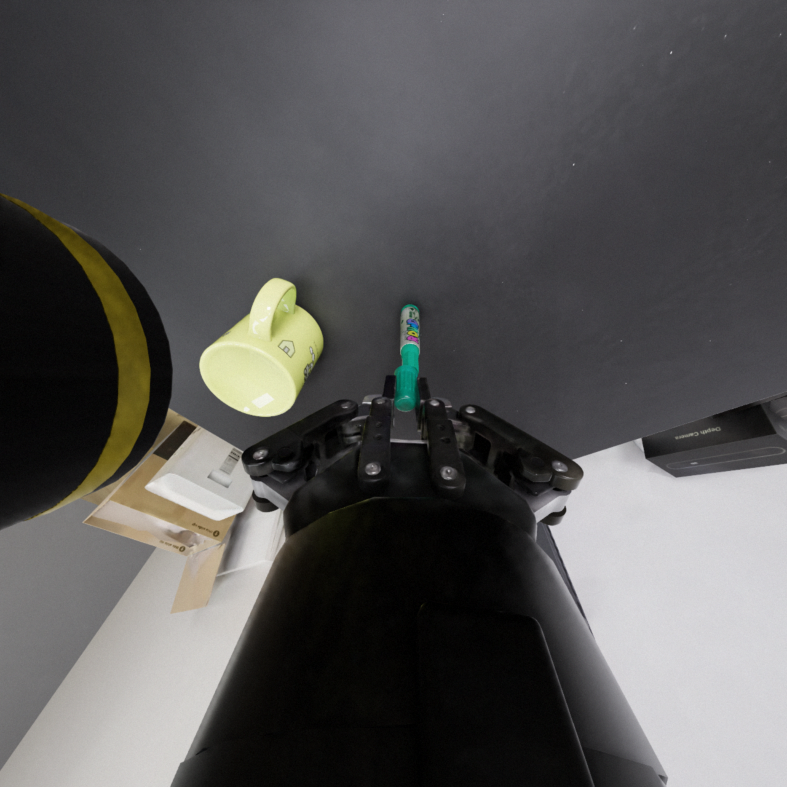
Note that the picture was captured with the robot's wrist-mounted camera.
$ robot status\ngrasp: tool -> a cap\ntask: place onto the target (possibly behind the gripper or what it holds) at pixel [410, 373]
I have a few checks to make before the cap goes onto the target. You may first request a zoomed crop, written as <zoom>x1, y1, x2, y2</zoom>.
<zoom>360, 340, 460, 440</zoom>
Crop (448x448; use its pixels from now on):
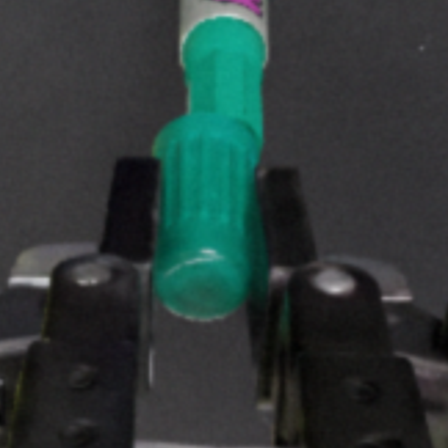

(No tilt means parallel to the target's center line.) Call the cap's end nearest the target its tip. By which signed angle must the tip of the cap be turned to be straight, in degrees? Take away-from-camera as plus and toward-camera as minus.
+2°

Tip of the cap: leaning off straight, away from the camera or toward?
Toward

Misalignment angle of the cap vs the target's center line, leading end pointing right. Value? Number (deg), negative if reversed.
0

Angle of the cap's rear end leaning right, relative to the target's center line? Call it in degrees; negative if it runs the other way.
0
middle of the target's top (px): (223, 148)
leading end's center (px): (203, 154)
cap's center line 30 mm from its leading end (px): (201, 278)
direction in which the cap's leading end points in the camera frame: [0.05, -0.66, 0.75]

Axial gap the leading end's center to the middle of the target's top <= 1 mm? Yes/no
yes
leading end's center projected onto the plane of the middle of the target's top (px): (203, 151)
